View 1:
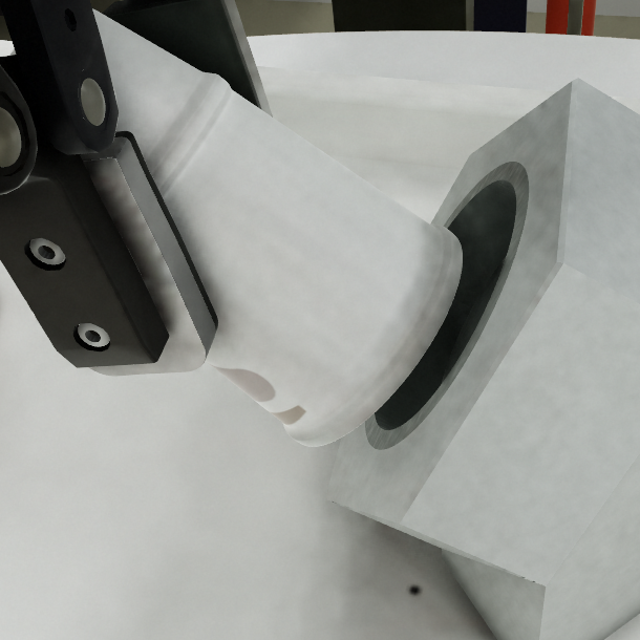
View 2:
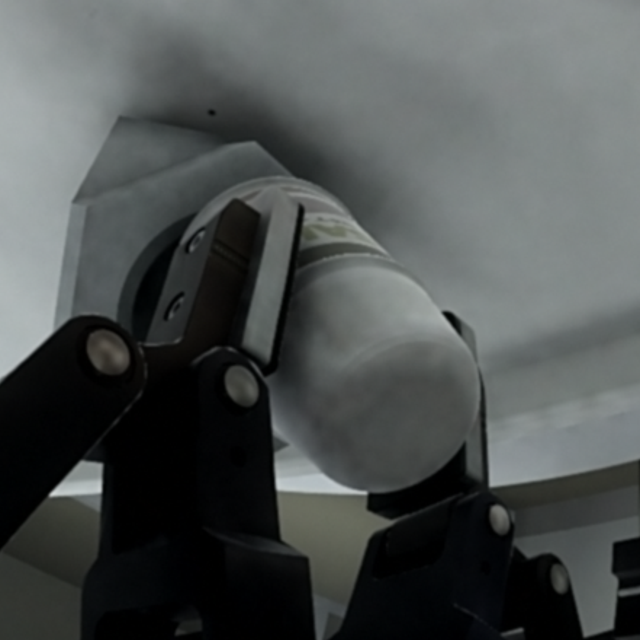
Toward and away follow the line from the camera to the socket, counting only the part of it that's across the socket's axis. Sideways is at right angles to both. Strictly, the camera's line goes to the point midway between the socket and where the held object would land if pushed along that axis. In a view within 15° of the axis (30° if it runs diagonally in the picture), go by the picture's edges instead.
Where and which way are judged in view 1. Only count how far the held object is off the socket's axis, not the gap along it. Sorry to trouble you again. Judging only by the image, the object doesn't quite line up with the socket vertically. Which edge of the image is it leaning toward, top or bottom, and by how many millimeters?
Bottom, 10.1 mm

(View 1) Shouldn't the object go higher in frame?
Yes

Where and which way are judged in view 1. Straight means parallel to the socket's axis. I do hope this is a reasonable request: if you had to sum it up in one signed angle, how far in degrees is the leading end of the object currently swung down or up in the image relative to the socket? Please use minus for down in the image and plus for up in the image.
-10.1°

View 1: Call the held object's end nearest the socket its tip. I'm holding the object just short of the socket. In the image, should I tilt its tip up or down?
Up

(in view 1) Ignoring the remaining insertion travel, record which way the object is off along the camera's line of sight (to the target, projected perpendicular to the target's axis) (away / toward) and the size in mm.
Away, 9.8 mm

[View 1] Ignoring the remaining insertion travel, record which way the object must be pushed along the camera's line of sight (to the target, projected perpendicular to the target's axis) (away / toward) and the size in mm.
Toward, 9.8 mm

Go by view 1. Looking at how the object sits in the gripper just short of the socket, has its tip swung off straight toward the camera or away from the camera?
Its tip has swung 7.9° away from the camera.

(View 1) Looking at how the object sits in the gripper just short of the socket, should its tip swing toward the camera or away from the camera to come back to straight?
Its tip should swing 7.9° toward the camera.
